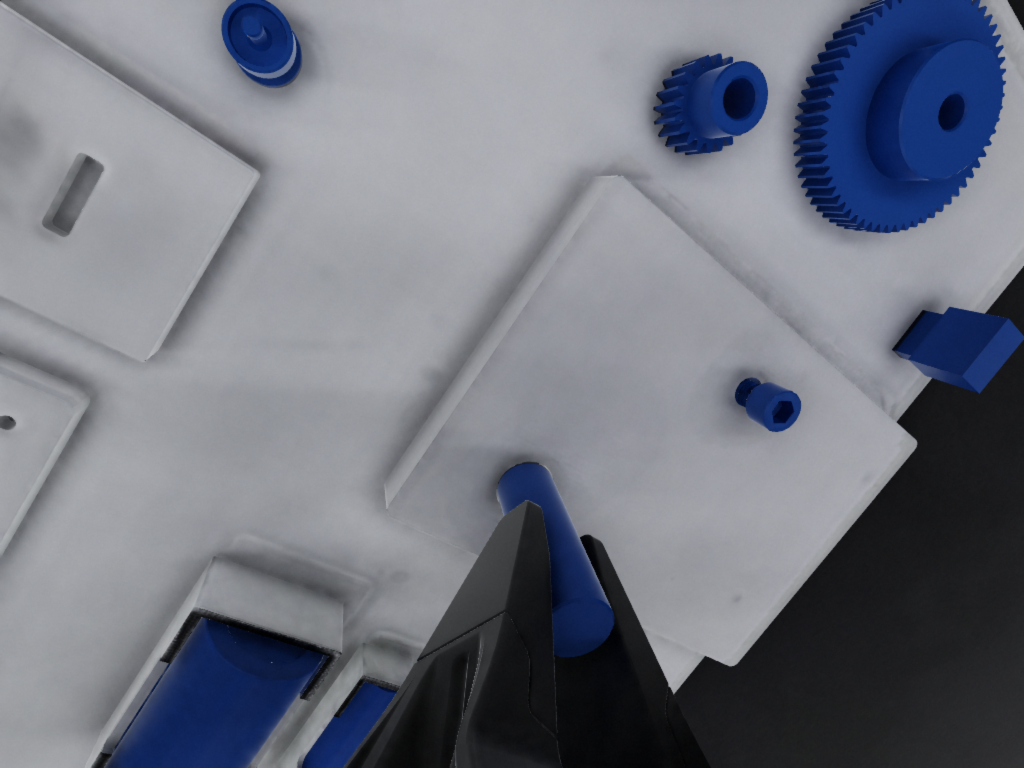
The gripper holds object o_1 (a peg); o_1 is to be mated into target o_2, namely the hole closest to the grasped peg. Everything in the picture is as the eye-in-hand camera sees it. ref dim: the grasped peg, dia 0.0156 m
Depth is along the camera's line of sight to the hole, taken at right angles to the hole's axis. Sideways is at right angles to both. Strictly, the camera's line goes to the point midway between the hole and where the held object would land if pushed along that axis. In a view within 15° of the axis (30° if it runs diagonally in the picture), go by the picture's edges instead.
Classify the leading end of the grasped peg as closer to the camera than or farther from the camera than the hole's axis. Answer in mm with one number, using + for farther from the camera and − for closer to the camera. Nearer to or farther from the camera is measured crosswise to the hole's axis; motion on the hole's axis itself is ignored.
-3.2

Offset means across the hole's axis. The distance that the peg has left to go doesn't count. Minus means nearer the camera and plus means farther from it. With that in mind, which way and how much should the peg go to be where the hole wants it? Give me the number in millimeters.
+3.2 mm

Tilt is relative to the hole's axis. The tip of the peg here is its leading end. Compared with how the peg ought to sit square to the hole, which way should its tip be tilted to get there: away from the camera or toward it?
Away from the camera

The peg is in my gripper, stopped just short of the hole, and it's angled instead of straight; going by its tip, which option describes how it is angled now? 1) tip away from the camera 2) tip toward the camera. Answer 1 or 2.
2
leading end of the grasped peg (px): (524, 486)
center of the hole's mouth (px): (525, 488)
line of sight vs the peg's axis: 36°
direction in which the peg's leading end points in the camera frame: [-0.18, -0.40, 0.90]
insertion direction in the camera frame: [-0.26, -0.33, 0.91]
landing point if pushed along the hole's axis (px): (521, 480)
